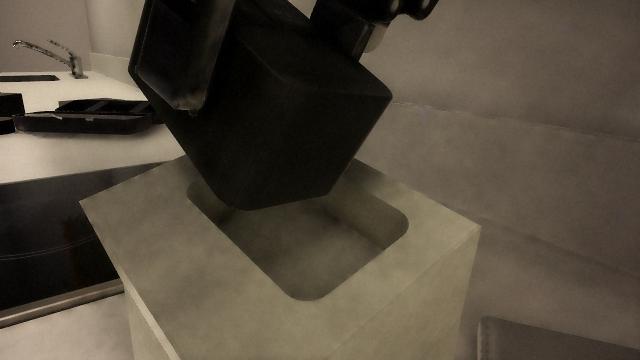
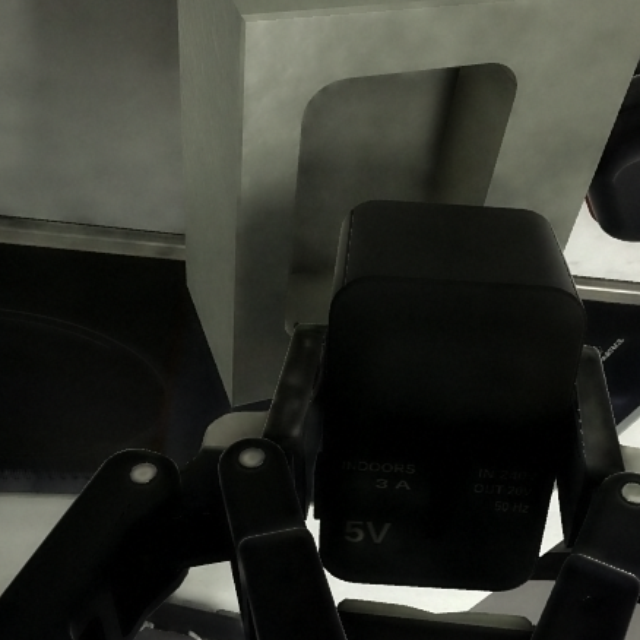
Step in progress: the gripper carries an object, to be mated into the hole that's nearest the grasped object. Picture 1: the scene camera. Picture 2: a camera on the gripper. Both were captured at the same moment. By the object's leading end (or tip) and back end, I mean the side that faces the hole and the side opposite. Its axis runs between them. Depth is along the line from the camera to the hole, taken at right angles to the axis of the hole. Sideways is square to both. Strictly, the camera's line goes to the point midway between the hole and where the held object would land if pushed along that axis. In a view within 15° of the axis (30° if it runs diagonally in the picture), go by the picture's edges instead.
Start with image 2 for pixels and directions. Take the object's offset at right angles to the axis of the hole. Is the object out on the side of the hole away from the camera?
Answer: Yes
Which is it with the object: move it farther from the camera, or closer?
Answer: Move it closer to the camera, 22 mm.
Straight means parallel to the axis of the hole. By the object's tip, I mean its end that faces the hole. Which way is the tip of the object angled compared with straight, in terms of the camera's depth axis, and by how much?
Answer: Away from the camera, 29°
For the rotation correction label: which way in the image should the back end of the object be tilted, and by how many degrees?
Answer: Right, 12°
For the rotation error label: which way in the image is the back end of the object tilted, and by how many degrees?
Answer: Left, 12°
